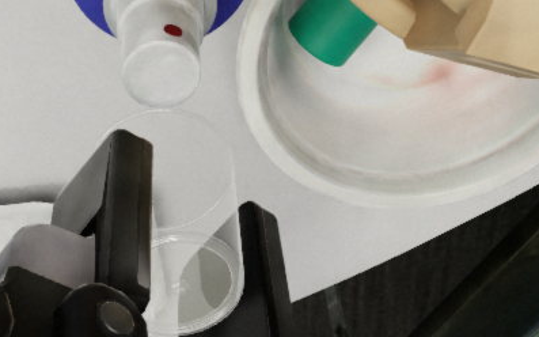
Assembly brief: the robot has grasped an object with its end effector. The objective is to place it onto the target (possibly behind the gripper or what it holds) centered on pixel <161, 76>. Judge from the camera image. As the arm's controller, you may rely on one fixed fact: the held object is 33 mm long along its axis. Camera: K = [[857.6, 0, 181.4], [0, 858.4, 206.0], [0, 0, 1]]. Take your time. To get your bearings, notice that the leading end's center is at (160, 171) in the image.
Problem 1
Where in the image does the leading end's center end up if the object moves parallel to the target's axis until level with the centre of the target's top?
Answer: (158, 68)
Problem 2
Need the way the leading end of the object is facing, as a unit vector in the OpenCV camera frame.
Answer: [-0.10, -0.58, 0.81]
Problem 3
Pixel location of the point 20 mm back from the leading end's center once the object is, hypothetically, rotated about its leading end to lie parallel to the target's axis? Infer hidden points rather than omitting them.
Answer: (161, 246)
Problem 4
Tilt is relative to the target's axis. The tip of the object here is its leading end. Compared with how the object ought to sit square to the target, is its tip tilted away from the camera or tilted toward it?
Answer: Away from the camera
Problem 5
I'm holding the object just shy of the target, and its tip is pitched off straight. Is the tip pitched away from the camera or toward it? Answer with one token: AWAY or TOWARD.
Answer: AWAY
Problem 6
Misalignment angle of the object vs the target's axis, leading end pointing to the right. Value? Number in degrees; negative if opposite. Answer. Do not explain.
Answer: -4
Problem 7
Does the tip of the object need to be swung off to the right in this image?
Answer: Yes.
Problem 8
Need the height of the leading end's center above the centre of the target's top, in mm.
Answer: 34.9 mm
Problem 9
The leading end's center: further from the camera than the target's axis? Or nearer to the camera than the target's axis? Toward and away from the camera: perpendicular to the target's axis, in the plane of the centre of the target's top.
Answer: nearer
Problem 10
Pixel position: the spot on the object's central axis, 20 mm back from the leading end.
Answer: (170, 236)
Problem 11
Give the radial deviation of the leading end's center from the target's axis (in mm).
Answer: 2.1 mm
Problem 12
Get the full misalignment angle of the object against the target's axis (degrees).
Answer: 7 deg
